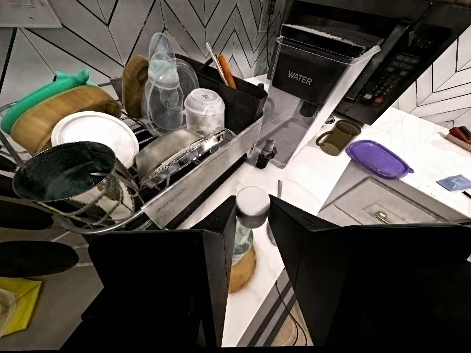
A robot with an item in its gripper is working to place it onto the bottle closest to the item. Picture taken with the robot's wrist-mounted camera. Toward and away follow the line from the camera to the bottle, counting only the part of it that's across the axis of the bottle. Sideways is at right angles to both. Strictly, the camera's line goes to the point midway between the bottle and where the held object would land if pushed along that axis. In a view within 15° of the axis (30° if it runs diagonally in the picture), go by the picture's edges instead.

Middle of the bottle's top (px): (241, 228)
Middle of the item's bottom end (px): (251, 213)
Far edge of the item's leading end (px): (257, 201)
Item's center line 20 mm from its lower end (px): (252, 200)
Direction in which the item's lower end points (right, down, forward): [0.05, 0.63, 0.77]
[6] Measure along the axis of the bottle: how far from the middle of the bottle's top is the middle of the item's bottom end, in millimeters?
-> Unclear at this size: roughly 31 to 46 mm. A closer look would settle it.
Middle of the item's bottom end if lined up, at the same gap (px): (249, 213)
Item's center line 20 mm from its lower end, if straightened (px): (258, 201)
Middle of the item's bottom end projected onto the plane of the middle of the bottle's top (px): (243, 228)
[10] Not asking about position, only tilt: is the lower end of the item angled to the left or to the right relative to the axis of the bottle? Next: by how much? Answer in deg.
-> Right, 9°
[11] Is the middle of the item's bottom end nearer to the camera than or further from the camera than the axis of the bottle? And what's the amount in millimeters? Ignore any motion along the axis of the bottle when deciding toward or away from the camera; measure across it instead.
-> Further, 1.0 mm
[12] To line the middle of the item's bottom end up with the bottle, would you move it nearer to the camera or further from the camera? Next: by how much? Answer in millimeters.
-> Nearer, 1.0 mm
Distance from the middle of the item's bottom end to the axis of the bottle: 1.8 mm
